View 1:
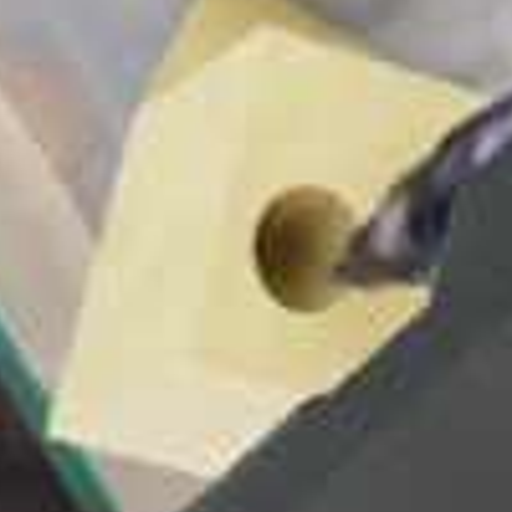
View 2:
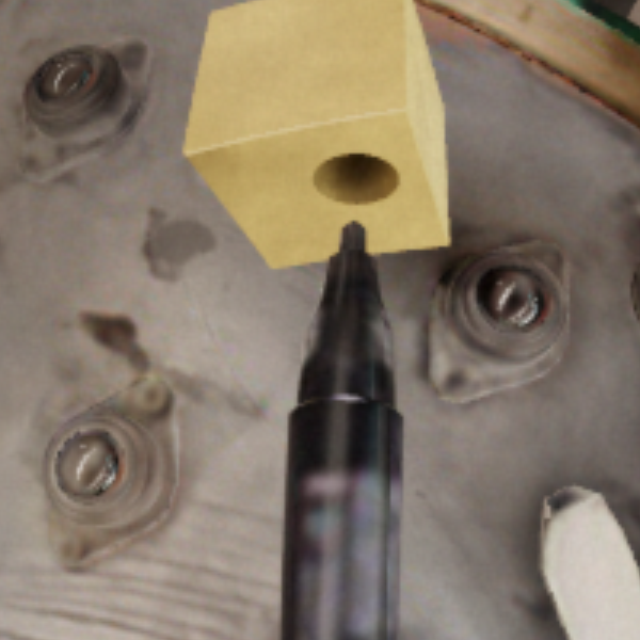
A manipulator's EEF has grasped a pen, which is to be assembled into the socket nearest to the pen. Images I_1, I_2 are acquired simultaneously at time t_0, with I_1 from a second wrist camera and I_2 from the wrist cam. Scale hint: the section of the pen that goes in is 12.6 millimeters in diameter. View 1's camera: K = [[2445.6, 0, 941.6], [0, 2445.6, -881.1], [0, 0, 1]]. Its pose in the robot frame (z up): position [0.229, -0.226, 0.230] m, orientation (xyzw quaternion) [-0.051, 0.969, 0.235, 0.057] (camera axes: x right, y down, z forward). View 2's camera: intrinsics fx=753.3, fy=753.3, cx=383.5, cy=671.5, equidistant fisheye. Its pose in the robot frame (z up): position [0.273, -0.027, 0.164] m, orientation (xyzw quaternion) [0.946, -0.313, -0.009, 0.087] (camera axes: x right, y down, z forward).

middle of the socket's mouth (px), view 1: (308, 248)
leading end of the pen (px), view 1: (338, 278)
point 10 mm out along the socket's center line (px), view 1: (350, 225)
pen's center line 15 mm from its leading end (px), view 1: (411, 236)
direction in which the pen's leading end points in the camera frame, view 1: [-0.64, 0.54, 0.54]
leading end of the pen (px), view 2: (354, 222)
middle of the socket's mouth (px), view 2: (356, 180)
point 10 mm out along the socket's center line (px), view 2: (354, 228)
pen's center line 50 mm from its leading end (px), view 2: (340, 565)
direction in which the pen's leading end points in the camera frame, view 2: [0.02, -1.00, -0.02]
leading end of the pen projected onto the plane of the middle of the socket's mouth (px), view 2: (356, 151)
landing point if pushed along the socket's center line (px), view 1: (278, 309)

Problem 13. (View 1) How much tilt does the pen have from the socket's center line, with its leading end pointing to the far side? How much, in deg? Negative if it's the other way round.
-3.0

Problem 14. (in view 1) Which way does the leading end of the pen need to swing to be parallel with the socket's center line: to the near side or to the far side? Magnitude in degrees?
far side, 3.0°

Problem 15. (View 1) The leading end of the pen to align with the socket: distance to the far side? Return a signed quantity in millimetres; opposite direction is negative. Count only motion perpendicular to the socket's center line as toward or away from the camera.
5.9

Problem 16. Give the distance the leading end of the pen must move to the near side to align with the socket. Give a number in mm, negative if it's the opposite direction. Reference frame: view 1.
-5.9

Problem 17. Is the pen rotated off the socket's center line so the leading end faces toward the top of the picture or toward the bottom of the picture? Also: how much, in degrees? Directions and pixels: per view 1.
down, 0.8°

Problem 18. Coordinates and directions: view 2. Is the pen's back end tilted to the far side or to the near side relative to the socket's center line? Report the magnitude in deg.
far side, 2.9°

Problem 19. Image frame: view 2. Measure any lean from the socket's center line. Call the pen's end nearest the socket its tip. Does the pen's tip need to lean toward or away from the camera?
It needs to lean away from the camera.
